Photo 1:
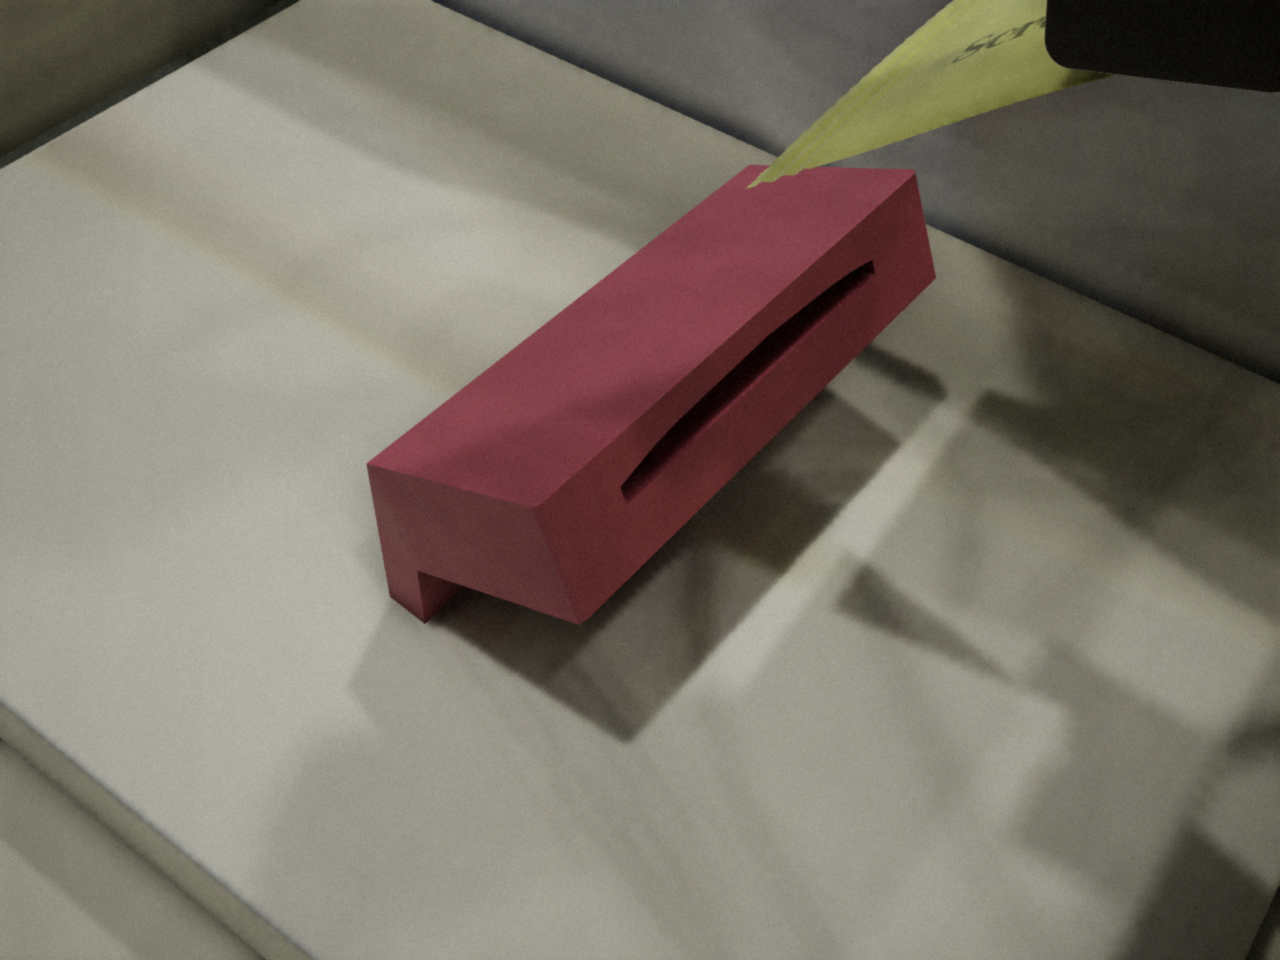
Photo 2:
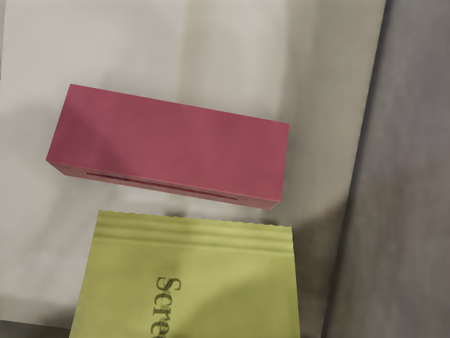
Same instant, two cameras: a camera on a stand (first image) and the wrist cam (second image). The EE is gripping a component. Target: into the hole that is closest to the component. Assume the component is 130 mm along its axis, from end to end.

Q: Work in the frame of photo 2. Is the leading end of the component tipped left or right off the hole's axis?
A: Left
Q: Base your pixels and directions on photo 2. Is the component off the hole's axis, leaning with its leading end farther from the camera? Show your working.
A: If it were straight, the component would be seen about 81° from end-on
It's seen about 69° from end-on
Its rear end leans 81 - 69 = 12° closer to the camera, so its leading end points farther from the camera
Answer: Yes
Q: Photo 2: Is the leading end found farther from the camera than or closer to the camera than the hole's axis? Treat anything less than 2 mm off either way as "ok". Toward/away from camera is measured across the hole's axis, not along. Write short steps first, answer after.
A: Photo 2: leading end at (197, 217), hole at (162, 185)
Photo 1: leading end at (860, 81), hole at (756, 364)
Let g be the gap along the axis, d the offset away from photo 2's camera, and s the offset to the right in photo 2
s ≈ 13.6 mm
In photo 2 it looks 7.3 mm out along the axis: 0.98 g + 0.22 d - 0.01 s = 7.3
In photo 1 it looks -37.6 mm across the axis (down is positive): 0.84 d - 0.54 s = -37.6
Solving: g = 15.7 mm, d = -36.0 mm
Answer: Closer
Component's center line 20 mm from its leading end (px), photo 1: (998, 40)
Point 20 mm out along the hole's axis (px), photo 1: (876, 382)
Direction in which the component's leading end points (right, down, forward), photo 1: [-0.71, 0.05, 0.71]
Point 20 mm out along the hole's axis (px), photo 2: (152, 235)
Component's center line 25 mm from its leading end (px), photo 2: (188, 306)
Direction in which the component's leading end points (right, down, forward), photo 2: [0.05, -0.88, 0.48]
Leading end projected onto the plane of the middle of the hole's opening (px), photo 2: (205, 168)
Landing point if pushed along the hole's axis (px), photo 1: (764, 83)
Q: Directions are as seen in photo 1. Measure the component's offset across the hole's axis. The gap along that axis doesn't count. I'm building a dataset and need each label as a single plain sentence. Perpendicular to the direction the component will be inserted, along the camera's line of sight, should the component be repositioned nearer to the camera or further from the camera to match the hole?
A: It should be repositioned further from the camera.
